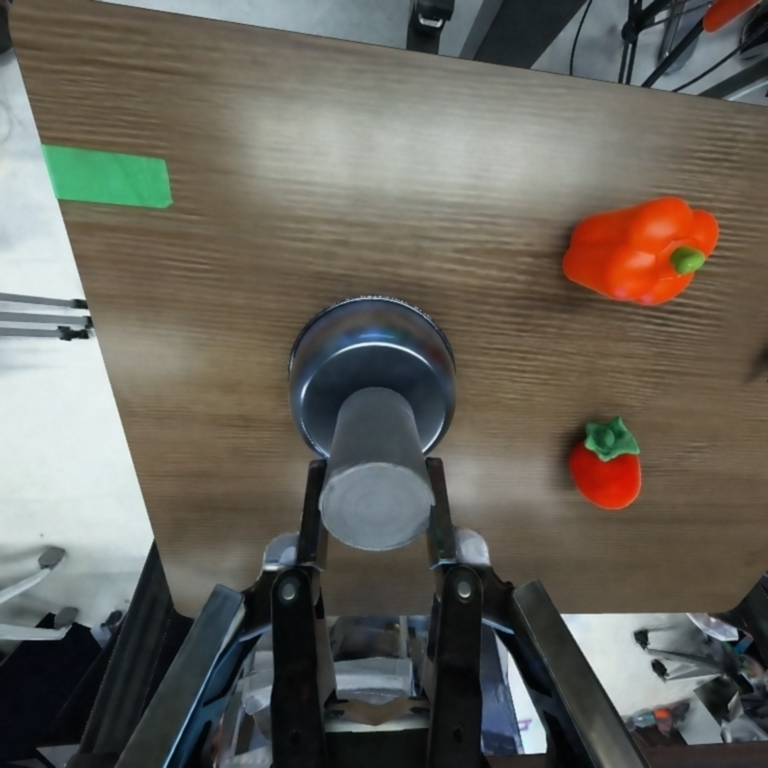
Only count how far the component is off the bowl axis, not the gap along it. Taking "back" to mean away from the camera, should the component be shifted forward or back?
forward
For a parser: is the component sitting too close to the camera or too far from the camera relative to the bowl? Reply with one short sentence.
It is too far from the camera.
